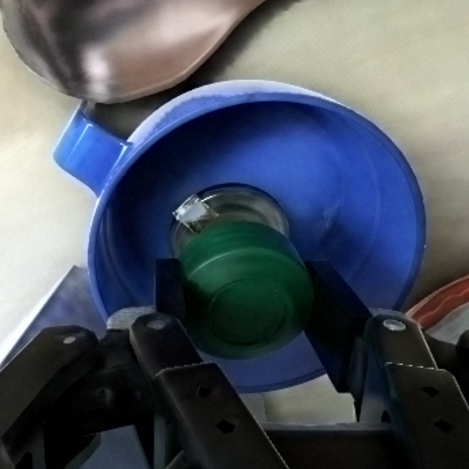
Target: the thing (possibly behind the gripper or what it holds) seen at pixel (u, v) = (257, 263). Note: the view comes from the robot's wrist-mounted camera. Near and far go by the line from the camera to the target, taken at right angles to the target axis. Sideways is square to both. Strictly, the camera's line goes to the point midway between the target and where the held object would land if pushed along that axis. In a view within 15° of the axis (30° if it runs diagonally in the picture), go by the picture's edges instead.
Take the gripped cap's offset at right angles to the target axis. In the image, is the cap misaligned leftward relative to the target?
Yes

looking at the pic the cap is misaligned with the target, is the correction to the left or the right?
to the right

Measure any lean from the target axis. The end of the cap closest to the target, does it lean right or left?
It leans right.

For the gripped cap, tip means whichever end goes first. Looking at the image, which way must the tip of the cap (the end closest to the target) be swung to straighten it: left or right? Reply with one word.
left

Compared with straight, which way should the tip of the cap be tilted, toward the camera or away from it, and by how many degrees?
Away from the camera, 4°

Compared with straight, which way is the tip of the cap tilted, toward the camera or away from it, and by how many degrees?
Toward the camera, 4°

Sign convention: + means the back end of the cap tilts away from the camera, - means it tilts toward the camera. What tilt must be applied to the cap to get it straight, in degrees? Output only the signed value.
-4
